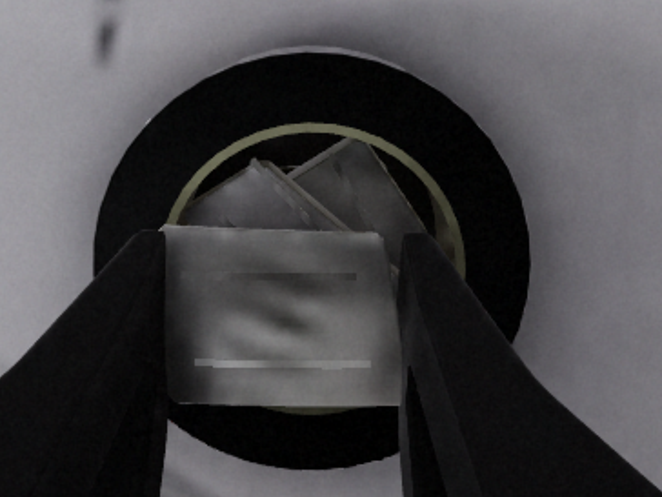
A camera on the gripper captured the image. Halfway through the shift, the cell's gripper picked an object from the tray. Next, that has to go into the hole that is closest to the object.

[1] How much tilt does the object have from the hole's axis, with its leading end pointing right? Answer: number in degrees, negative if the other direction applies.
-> 1

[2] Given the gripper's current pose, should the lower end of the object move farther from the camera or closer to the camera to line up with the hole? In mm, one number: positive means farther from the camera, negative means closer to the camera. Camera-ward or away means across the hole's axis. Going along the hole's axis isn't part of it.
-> -2.5

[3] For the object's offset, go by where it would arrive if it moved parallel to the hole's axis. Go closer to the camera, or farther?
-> Closer.

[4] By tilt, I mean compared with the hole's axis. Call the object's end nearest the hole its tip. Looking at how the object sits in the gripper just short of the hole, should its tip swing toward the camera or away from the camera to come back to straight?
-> Its tip should swing 13° toward the camera.

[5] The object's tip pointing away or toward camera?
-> away

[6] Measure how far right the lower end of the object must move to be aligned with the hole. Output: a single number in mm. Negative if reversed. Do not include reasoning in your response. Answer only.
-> 3.0

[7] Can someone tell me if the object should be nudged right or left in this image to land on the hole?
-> It should be nudged right.
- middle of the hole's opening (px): (311, 275)
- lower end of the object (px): (285, 311)
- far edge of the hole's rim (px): (305, 408)
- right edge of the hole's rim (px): (457, 279)
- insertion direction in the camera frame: [0.02, 0.00, 1.00]
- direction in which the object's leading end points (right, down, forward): [0.03, 0.23, 0.97]
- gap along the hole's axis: 7.7 mm
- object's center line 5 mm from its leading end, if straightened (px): (284, 324)
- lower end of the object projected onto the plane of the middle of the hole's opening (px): (287, 293)
